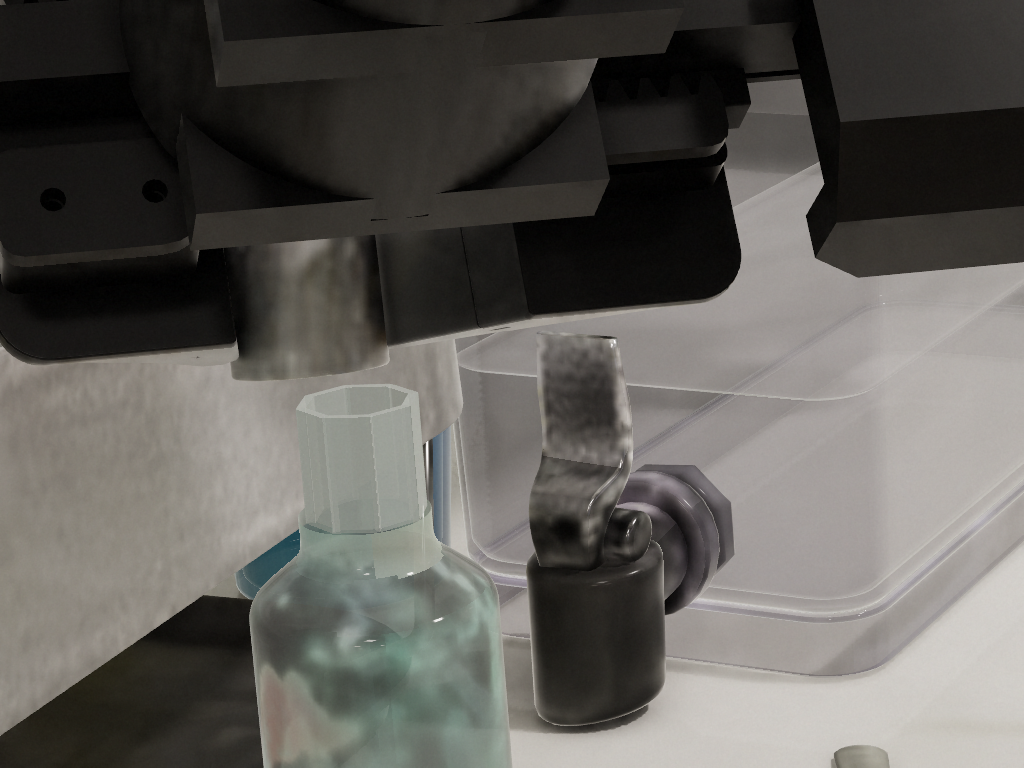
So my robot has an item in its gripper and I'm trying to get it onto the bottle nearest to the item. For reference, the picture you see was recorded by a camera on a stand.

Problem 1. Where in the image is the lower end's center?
x=311, y=370
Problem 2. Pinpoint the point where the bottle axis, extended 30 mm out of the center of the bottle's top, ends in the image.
x=340, y=198
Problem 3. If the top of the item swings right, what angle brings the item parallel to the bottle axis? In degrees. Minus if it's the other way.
1
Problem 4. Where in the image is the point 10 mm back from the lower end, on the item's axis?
x=303, y=302
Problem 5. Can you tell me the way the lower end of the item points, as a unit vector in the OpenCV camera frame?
[0.10, 0.99, 0.10]
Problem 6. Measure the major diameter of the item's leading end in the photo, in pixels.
158
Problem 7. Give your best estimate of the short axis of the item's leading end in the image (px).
14
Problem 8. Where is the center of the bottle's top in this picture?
x=357, y=400
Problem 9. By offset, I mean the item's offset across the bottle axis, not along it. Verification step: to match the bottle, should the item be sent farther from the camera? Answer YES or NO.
NO
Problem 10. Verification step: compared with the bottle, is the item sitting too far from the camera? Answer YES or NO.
YES
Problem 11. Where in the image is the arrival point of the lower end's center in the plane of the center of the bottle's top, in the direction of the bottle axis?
x=313, y=398
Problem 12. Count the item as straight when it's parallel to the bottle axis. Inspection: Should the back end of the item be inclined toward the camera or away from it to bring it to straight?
The back end should be inclined 10° toward the camera.
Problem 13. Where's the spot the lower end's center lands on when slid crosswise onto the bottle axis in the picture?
x=355, y=373
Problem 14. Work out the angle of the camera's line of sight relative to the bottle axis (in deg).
74
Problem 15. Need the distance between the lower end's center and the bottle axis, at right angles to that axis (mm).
7.1
